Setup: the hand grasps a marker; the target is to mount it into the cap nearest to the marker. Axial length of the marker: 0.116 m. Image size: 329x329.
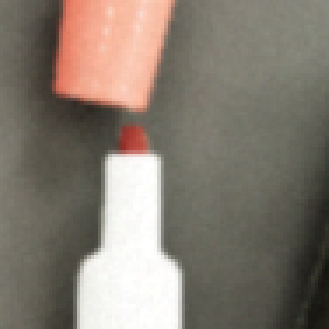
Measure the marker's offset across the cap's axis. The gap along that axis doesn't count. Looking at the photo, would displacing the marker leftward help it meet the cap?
Yes

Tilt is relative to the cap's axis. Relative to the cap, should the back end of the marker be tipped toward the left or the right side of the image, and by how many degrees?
Toward the left side, 10 degrees

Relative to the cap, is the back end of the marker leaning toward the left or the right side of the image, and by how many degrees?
Toward the right side, 10 degrees

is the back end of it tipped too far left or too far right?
right

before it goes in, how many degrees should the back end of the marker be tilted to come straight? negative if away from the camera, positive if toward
-7°
